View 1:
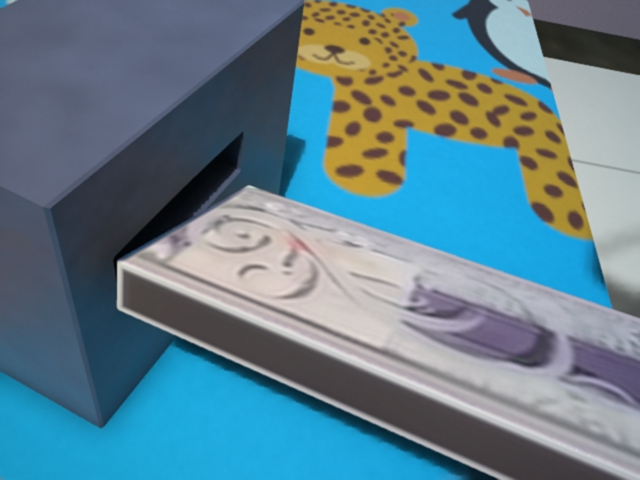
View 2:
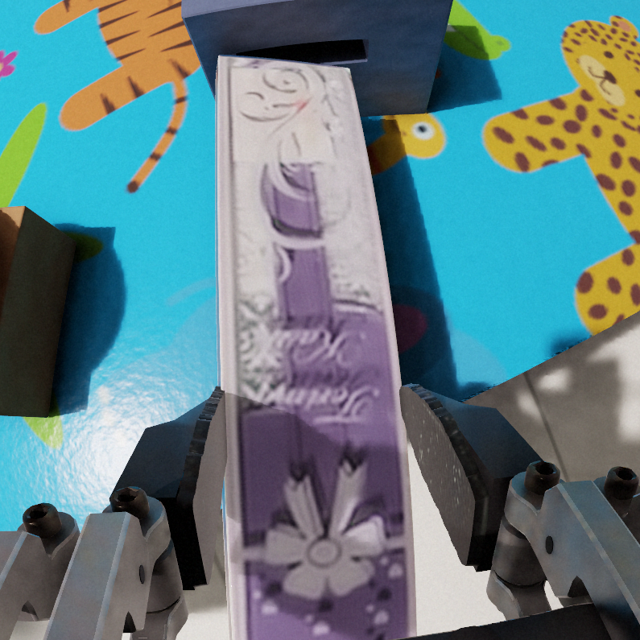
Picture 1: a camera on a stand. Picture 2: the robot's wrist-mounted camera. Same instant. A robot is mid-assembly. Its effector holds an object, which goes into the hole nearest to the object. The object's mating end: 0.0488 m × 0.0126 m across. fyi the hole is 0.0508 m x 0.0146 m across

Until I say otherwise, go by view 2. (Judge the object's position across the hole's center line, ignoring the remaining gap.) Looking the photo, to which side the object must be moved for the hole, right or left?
Right
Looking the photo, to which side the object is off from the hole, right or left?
Left
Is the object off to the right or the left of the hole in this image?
The left
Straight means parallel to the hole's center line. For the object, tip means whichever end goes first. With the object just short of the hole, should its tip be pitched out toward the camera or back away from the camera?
Out toward the camera
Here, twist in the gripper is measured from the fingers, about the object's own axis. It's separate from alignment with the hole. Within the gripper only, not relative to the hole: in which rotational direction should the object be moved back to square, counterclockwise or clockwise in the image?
Counterclockwise
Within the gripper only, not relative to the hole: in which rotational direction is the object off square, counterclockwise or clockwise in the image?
Clockwise
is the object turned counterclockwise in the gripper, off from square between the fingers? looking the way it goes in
no
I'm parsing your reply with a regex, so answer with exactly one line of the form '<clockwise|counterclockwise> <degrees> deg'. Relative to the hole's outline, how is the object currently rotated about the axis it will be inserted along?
clockwise 17.7 deg
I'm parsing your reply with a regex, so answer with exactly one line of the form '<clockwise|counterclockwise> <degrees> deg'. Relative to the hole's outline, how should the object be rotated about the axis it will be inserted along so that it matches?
counterclockwise 17.7 deg
